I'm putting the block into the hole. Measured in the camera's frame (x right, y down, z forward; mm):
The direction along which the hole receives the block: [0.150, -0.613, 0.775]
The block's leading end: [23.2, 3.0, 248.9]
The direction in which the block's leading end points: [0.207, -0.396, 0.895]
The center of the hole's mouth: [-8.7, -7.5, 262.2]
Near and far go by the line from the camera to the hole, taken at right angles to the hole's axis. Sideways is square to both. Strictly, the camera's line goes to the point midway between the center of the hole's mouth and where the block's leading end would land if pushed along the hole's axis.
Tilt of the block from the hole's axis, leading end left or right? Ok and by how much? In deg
right, 6°

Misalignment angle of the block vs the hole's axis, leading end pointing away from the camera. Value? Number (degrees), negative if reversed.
14

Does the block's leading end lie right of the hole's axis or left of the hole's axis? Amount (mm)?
right, 34 mm
